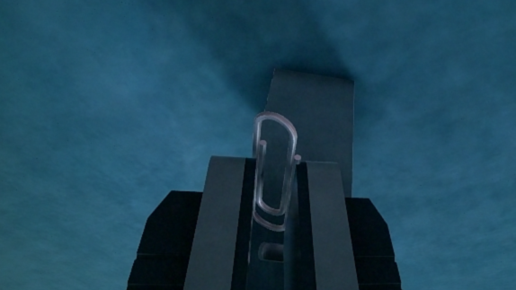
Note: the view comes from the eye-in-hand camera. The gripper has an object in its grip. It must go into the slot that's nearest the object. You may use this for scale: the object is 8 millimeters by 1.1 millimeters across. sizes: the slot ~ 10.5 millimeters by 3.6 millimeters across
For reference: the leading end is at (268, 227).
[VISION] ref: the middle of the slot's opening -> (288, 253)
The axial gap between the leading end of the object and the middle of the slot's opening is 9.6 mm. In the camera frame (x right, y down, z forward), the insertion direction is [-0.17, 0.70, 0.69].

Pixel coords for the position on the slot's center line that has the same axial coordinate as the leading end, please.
(292, 228)
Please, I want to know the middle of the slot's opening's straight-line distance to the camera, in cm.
9.1 cm
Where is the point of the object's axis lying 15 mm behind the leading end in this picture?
(273, 175)
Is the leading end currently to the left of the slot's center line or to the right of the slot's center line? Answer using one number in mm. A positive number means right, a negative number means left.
-4.5
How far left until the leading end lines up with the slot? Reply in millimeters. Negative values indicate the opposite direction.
-4.5
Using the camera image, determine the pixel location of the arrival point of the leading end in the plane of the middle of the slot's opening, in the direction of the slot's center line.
(265, 253)
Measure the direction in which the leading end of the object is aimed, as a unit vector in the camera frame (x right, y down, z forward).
[-0.17, 0.71, 0.68]
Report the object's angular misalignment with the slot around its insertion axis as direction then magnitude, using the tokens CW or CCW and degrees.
CW 20
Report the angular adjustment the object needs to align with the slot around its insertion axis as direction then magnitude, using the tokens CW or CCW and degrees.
CCW 20
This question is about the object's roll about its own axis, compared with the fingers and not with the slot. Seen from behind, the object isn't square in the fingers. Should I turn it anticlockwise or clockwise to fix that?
anticlockwise
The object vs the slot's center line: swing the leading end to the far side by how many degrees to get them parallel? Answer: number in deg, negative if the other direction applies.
1
